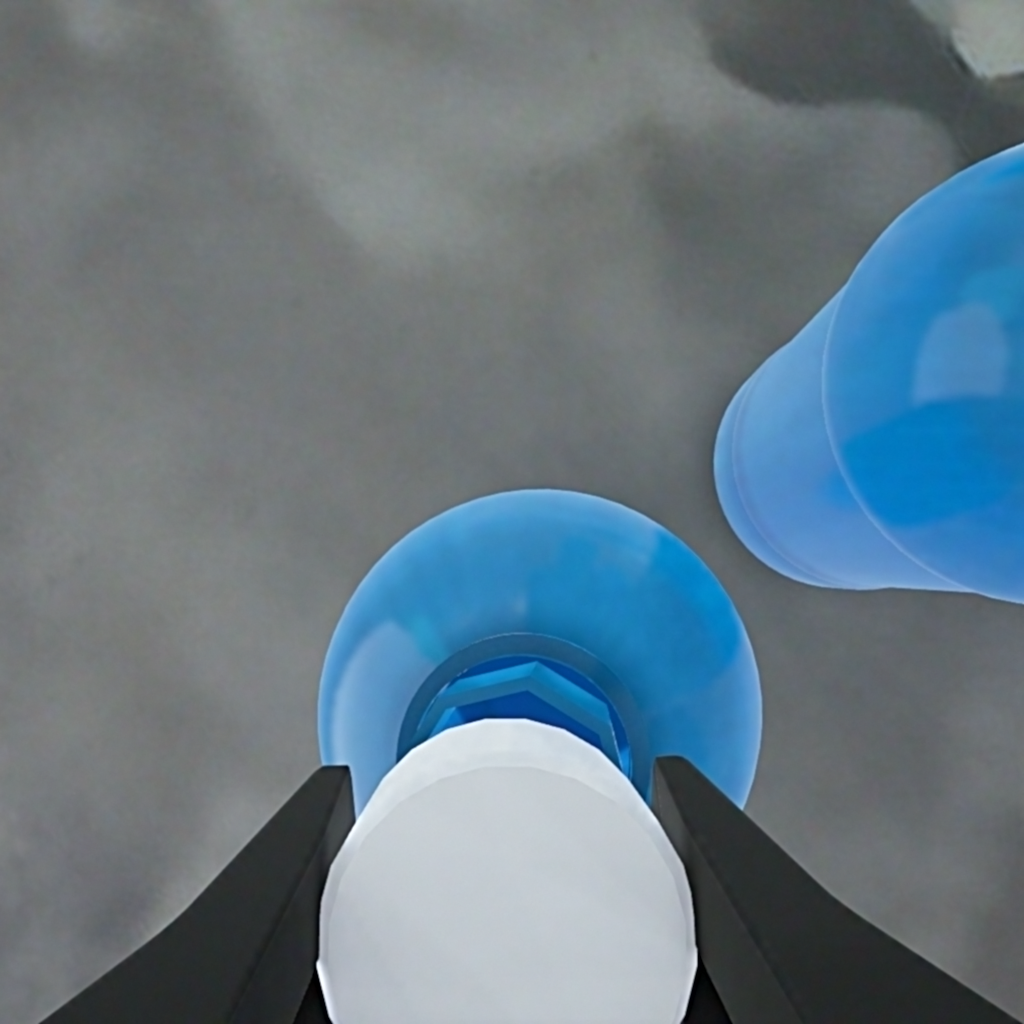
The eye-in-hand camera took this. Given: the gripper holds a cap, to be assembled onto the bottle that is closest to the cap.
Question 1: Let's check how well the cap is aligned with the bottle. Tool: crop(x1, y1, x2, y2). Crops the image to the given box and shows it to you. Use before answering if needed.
crop(250, 474, 800, 1024)
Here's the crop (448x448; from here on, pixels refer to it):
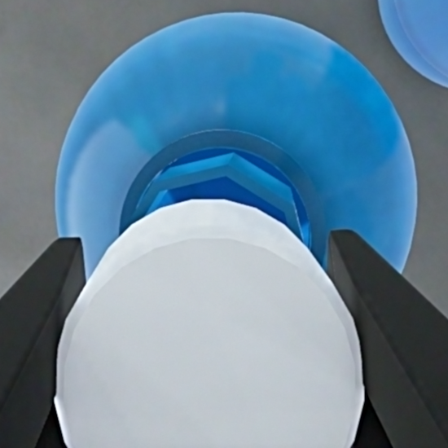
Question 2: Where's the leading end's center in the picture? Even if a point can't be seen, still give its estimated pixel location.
(207, 326)
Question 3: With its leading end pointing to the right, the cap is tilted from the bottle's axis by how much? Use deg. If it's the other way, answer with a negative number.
-4
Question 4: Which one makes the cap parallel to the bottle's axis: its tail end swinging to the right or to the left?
Left
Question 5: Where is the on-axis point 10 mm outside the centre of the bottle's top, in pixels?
(206, 281)
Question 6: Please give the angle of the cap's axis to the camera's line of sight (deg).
13
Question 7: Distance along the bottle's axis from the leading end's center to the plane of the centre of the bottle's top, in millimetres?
Can't tell exactly when looking along the axis: about 0 to 10 mm. A look from the side would help.
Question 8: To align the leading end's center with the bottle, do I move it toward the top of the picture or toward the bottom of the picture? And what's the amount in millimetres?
6.8 mm up
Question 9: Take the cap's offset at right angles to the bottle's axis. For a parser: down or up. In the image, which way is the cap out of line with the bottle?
down
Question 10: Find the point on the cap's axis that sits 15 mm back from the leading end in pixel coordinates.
(209, 360)
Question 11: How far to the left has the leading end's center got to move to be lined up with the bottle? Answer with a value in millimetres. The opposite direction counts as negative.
-0.3
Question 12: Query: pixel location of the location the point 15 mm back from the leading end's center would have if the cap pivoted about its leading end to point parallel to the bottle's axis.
(198, 362)
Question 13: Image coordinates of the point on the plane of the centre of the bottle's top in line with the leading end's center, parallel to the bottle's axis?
(209, 319)
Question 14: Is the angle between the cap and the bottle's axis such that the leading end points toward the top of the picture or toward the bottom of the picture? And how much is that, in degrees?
1° down
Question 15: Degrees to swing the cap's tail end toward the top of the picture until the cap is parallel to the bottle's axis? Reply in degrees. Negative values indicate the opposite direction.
-1
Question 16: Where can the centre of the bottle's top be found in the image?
(211, 264)
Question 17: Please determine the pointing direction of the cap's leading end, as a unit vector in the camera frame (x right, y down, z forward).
[-0.01, 0.07, 1.00]
